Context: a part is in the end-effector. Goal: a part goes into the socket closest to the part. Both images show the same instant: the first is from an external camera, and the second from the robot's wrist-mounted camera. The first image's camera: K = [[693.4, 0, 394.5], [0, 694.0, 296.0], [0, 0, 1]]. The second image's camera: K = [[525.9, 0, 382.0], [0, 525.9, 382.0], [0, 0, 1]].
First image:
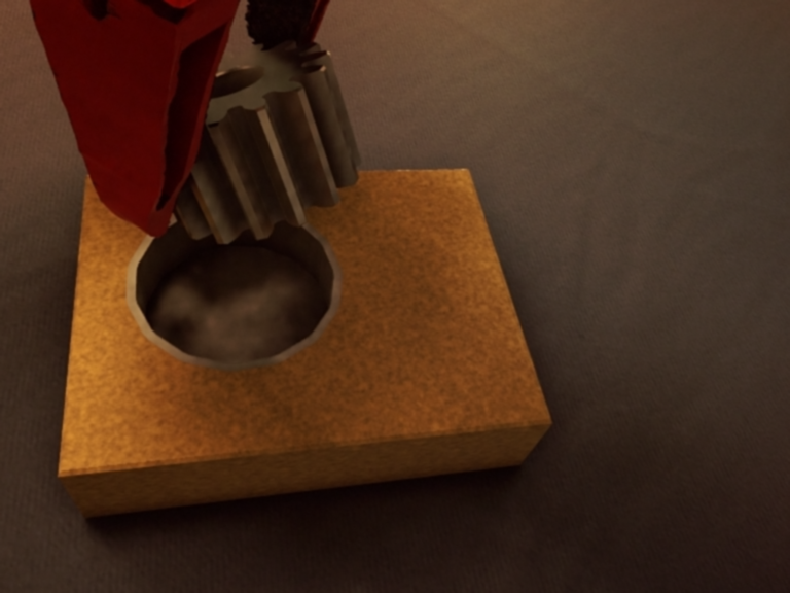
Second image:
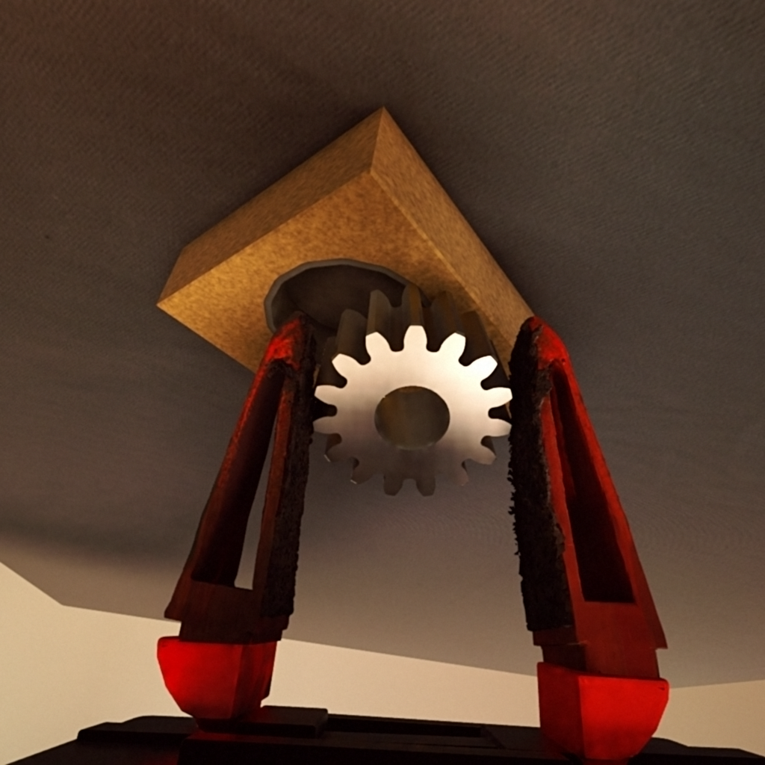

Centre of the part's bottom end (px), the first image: [270, 189]
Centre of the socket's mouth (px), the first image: [237, 278]
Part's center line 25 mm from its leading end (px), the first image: [228, 82]
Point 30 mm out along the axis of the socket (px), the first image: [232, 183]
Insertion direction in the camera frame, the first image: [-0.15, 0.58, 0.80]
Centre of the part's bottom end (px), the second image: [408, 365]
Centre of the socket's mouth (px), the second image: [351, 325]
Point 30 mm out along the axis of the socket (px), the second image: [333, 421]
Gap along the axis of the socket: 13 mm
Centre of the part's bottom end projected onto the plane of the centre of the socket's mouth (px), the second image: [412, 325]
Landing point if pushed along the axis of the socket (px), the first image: [269, 228]

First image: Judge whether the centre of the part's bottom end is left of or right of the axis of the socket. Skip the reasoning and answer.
Right

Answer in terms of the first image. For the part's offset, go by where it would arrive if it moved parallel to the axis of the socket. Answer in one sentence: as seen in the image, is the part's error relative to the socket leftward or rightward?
Its error is rightward.

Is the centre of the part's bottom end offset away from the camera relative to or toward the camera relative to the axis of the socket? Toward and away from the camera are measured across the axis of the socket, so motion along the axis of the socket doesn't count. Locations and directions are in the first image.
Away

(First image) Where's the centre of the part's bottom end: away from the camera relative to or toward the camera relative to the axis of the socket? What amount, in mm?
Away, 15 mm

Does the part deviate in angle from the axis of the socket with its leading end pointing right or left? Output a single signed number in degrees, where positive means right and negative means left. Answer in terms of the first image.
+20

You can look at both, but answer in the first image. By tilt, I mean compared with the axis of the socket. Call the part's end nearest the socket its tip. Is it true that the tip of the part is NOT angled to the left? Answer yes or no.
yes

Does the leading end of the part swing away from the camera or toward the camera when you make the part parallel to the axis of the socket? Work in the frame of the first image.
Away
